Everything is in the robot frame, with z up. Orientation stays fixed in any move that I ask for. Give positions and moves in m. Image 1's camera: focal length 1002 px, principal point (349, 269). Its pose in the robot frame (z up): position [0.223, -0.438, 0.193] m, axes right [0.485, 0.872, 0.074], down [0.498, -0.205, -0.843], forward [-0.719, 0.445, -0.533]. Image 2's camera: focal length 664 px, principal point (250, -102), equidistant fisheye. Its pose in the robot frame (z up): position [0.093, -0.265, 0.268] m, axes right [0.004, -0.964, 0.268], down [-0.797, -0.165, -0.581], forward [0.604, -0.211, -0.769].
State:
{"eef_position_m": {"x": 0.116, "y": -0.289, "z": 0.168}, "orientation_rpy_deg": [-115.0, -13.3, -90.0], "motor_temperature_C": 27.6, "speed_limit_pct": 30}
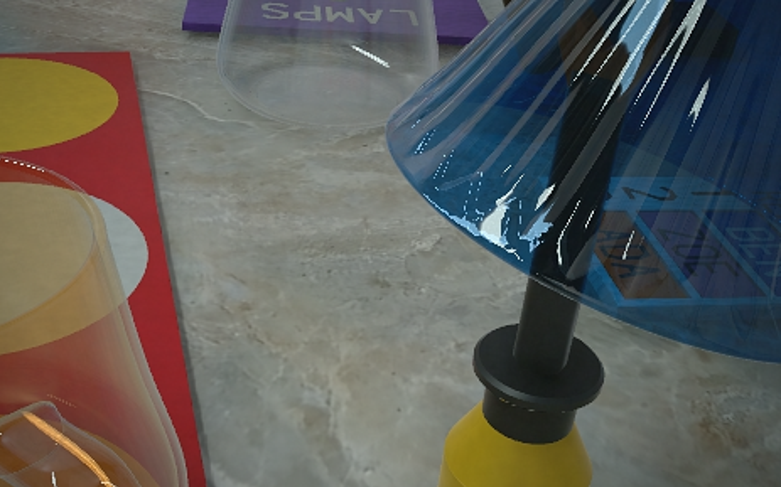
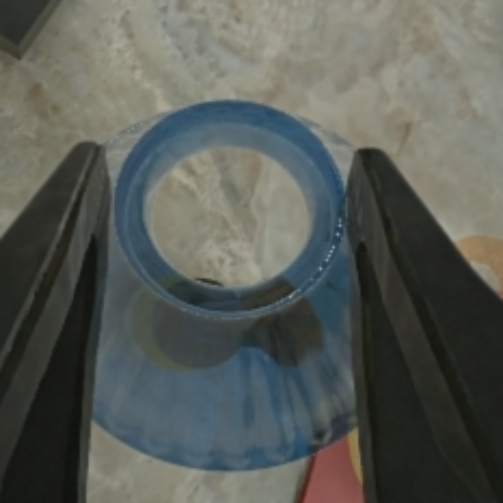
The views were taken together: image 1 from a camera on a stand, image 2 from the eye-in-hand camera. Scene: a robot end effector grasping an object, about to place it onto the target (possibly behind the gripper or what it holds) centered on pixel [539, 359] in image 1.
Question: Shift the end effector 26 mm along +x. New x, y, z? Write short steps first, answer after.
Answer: Now at {"x": 0.116, "y": -0.289, "z": 0.168}
Move by {"x": 0.026, "y": 0.000, "z": 0.000}
x: 0.116 + 0.026 = 0.142
y: -0.289 + 0.000 = -0.289
z: 0.168 + 0.000 = 0.168
So: {"x": 0.142, "y": -0.289, "z": 0.168}

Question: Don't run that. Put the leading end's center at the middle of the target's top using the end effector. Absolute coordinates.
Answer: {"x": 0.105, "y": -0.291, "z": 0.126}
